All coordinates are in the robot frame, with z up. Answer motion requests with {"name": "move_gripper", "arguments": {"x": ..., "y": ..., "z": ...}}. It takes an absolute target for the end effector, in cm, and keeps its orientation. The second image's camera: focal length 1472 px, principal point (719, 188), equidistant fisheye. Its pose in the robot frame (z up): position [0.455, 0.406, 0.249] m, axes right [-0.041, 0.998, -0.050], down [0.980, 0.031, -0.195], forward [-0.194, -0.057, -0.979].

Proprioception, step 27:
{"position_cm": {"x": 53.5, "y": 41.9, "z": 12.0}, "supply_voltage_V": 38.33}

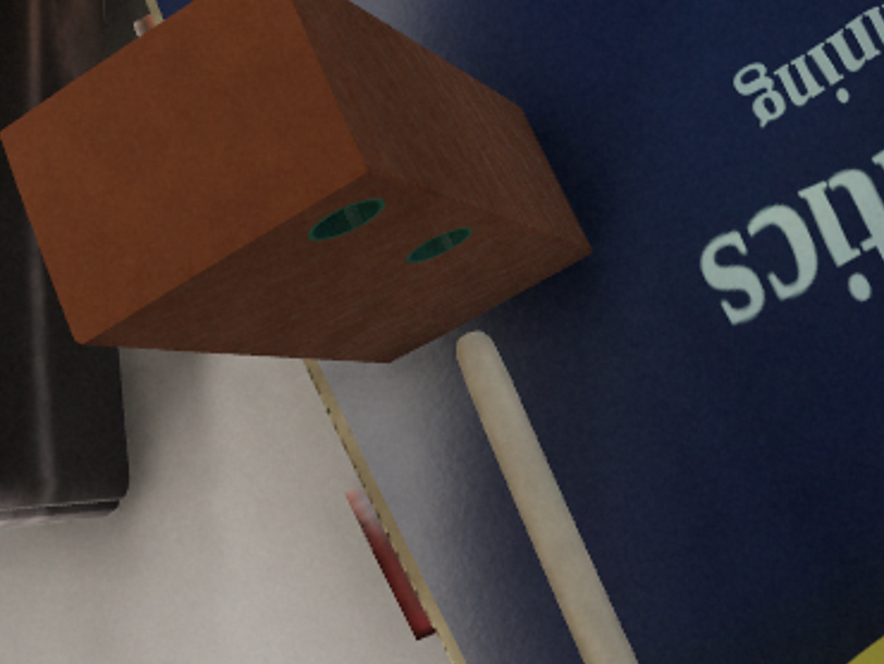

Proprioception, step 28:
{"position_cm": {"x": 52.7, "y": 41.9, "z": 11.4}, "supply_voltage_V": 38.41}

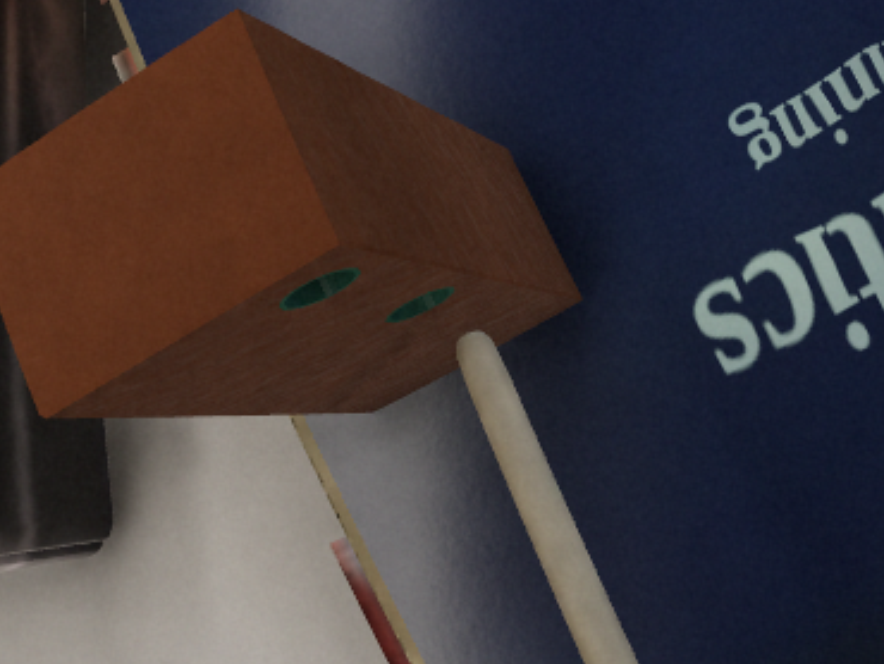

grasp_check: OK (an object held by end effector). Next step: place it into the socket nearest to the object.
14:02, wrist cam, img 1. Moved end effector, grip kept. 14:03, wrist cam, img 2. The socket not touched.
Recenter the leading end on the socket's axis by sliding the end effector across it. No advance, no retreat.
{"name": "move_gripper", "arguments": {"x": 52.9, "y": 41.6, "z": 11.5}}
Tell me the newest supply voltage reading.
38.41 V
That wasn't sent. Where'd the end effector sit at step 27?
{"x": 53.5, "y": 41.9, "z": 12.0}
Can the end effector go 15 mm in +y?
{"name": "move_gripper", "arguments": {"x": 52.7, "y": 43.4, "z": 11.4}}
